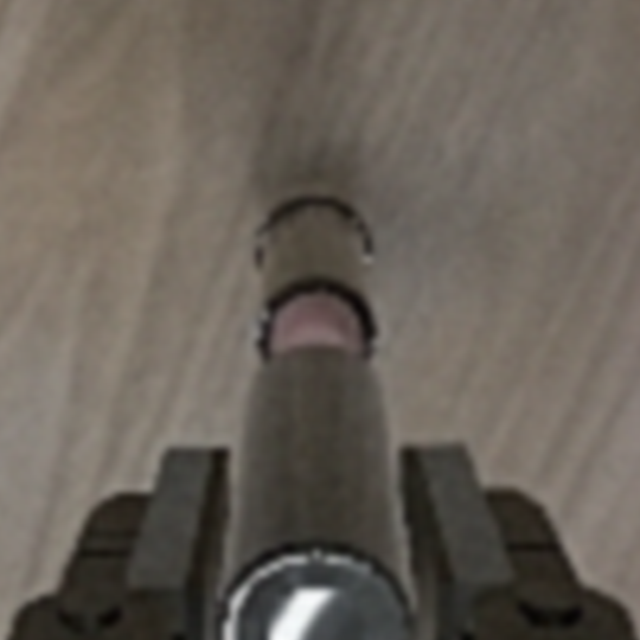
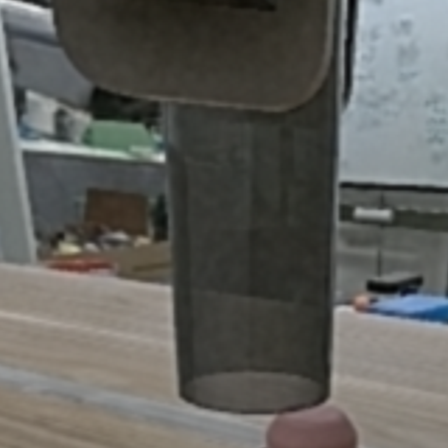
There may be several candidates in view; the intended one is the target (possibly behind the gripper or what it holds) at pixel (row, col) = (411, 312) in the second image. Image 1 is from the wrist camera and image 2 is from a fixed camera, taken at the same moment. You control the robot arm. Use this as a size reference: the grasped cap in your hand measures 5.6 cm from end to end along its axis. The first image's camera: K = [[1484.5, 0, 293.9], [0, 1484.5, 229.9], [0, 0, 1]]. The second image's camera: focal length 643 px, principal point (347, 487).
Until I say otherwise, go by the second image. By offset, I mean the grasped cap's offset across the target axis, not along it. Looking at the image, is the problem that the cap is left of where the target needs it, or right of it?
It's left of it.
